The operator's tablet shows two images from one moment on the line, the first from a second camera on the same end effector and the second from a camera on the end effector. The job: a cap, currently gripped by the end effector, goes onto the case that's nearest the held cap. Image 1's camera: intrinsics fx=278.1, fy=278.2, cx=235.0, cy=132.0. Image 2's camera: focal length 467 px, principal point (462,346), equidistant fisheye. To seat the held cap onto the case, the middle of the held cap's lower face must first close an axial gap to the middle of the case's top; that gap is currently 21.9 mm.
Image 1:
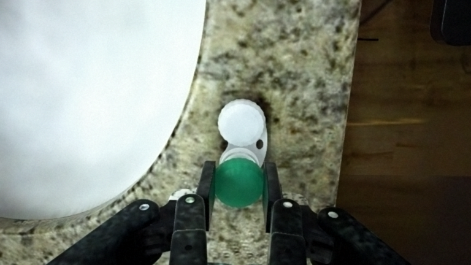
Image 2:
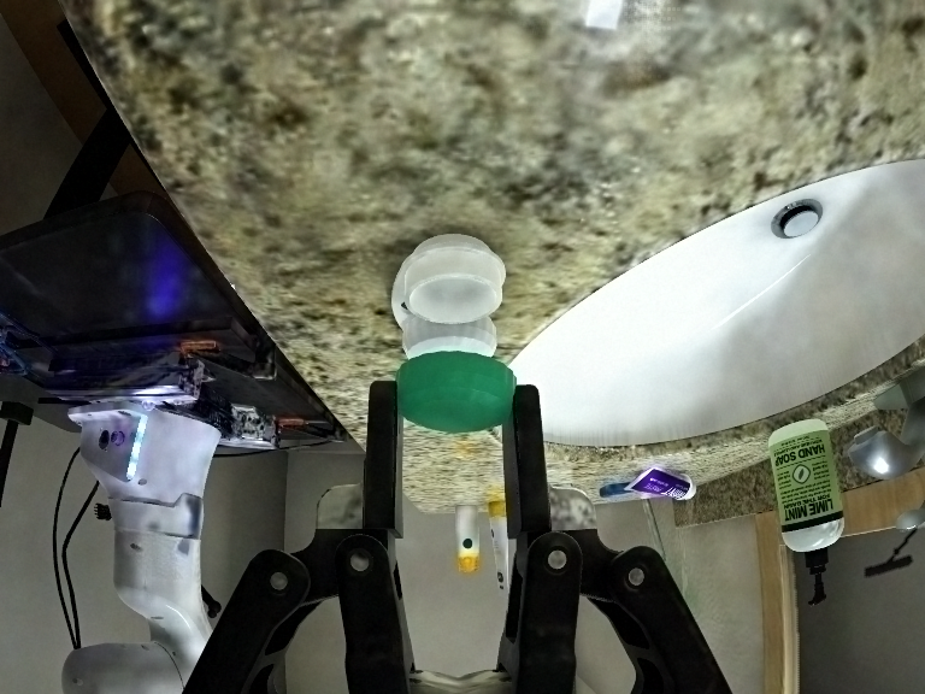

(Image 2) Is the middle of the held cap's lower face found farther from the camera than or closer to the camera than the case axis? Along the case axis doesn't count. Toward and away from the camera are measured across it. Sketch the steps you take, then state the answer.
Image 2: leading end at (456,381), case at (453,301)
Image 1: leading end at (238,179), case at (239,169)
Let g be the gap along the axis, d the offset away from image 2's camera, and s the offset to the right in image 2
s ≈ 0.1 mm
In image 2 it looks 20.9 mm out along the axis: 0.86 g + 0.51 d = 20.9
In image 1 it looks 6.2 mm out along the axis: 0.45 g - 0.89 d + 0.05 s = 6.2
Solving: g = 21.9 mm, d = 4.1 mm
=> farther
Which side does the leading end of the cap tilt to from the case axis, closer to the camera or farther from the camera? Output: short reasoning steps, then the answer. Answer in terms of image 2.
If it were straight, the cap would be seen about 69° from end-on
It's seen about 63° from end-on
Its rear end leans 69 - 63 = 6° closer to the camera, so its leading end points farther from the camera
=> farther
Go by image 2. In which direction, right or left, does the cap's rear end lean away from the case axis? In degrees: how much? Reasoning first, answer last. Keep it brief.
Leading end at (456,381)
10 mm back along its center line: (454,416)
If it were straight, that would be at (457,417)
The difference has a component of 2.8 px left
At about 3.95 px/mm, that's 2.8 / 3.95 = 0.7 mm
Its rear end leans asin(0.7 / 10) = 4° that way, so its leading end points right
=> left, 4°
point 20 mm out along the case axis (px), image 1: (238,183)
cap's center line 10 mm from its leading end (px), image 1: (239,189)
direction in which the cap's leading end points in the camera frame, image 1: [-0.03, -0.43, 0.90]
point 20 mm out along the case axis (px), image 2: (455,368)
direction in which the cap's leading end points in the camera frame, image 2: [0.04, -0.85, 0.52]
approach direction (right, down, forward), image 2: [-0.03, -0.91, 0.42]
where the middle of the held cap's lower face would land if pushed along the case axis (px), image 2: (454,308)
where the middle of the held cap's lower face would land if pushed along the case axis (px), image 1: (239,164)
